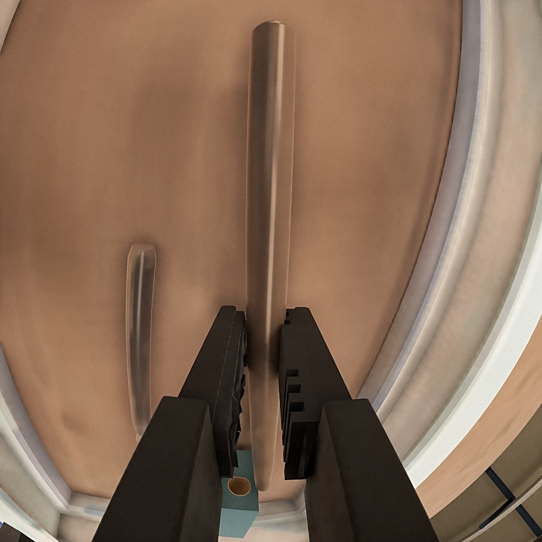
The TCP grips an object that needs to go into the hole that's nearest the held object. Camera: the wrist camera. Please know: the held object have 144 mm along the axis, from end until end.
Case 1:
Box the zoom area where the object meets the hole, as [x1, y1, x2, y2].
[200, 410, 320, 530]
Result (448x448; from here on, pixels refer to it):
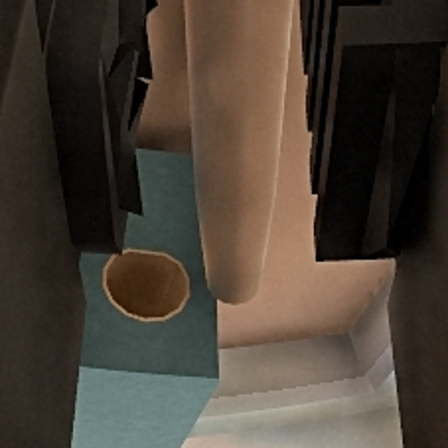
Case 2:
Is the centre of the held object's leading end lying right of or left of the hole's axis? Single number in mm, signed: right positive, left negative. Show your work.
Leading end at (233, 287), hole at (145, 283)
Gap along the axis ≈ 3.0 mm
Pushed straight in, it lands at (228, 298)
Its miss has a component of 82.4 px right
Scale that way ≈ 9.19 px/mm
Offset = 82.4 / 9.19 = 9.0 mm
Final answer: +9.0
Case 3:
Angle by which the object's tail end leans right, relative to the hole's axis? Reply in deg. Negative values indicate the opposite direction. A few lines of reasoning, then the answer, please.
Leading end at (233, 287)
30 mm back along its center line: (235, 137)
If it were straight, that would be at (300, 144)
The difference has a component of 63.0 px left
At about 11.35 px/mm, that's 63.0 / 11.35 = 5.6 mm
Its tail end leans asin(5.6 / 30) = 11° that way, so its leading end points right
Final answer: -11
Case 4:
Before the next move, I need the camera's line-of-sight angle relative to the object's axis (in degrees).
28°
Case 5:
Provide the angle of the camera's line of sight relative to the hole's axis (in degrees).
28°
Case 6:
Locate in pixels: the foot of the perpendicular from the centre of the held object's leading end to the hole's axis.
(149, 271)
